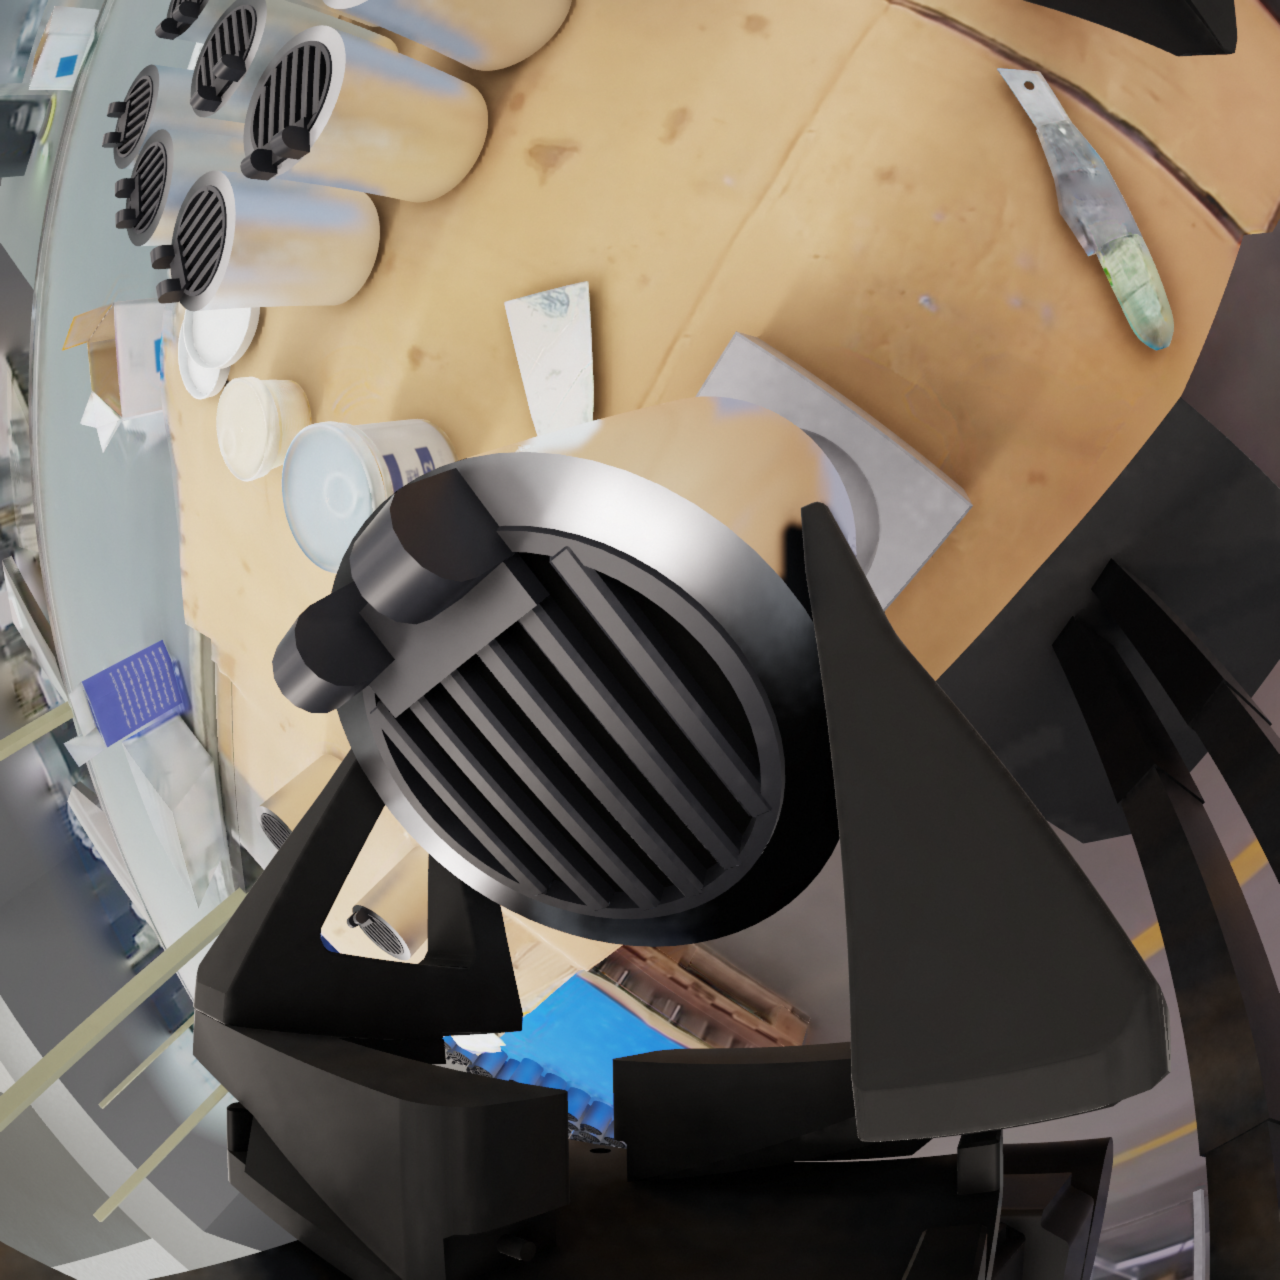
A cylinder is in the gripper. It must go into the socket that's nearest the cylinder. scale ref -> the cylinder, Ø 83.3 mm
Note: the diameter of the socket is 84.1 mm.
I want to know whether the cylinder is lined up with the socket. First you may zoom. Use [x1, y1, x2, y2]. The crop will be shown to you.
[400, 280, 1120, 1000]
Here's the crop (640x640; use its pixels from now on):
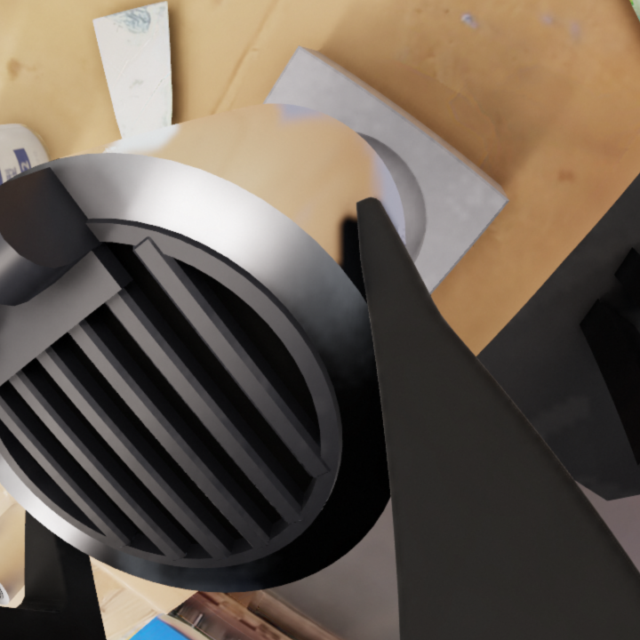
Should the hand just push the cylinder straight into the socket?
No. Tilt the cylinder's back end 5° left, pivoting on its leading end. Shift the cylinder 5.0 mm right and 14.4 mm down in the image. Then slide it straight in.
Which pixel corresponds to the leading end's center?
[276, 231]
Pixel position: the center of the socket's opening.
[337, 218]
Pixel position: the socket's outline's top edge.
[342, 129]
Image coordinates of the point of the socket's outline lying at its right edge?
[425, 230]
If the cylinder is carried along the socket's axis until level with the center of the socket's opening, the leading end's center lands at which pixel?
[329, 187]
